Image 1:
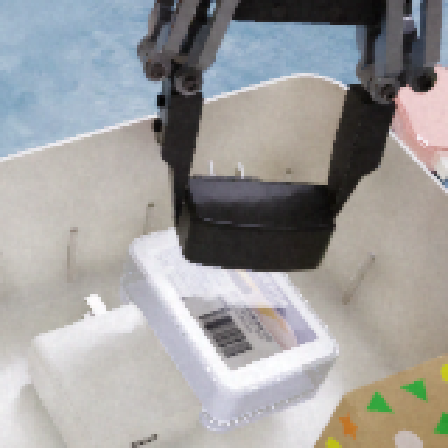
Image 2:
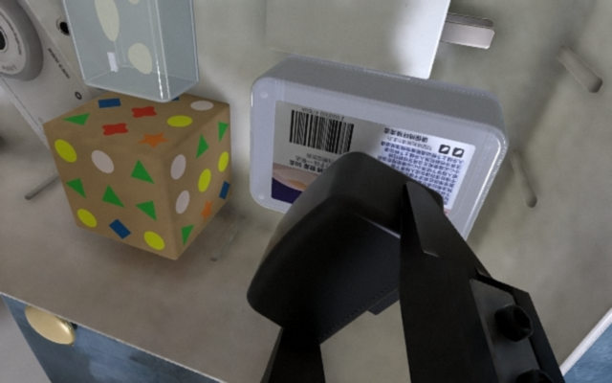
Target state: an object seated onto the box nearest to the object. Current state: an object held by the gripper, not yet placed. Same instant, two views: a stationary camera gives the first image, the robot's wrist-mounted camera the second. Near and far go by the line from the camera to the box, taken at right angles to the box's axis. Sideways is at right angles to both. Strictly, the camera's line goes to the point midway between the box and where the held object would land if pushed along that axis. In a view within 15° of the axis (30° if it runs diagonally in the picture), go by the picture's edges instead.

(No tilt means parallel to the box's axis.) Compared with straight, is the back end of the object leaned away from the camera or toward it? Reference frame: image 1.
Away from the camera

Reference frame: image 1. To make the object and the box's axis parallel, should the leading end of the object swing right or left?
left

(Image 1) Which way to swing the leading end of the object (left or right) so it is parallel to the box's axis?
left

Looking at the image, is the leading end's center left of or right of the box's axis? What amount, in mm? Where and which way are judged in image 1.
0.6 mm left

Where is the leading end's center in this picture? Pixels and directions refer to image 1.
[247, 246]

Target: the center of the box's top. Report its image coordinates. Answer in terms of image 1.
[231, 295]

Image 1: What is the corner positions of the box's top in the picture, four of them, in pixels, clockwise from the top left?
[122, 241], [234, 205], [348, 352], [227, 398]

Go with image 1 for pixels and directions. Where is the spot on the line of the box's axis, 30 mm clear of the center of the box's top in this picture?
[247, 250]

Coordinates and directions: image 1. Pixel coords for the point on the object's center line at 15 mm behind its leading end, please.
[256, 219]

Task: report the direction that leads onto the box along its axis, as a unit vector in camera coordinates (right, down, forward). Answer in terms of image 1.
[-0.04, 0.60, 0.80]

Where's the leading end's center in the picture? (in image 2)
[337, 225]

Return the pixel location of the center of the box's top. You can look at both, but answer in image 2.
[357, 174]

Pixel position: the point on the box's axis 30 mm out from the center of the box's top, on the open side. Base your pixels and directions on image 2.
[337, 222]

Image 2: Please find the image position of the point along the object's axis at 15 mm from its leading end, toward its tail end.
[328, 261]

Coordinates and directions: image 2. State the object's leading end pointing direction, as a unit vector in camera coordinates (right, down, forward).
[0.24, -0.60, 0.76]

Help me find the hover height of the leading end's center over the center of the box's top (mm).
31.5

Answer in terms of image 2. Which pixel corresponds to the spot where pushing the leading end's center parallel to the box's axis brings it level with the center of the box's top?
[359, 174]

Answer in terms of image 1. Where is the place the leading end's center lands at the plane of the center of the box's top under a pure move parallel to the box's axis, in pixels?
[230, 294]
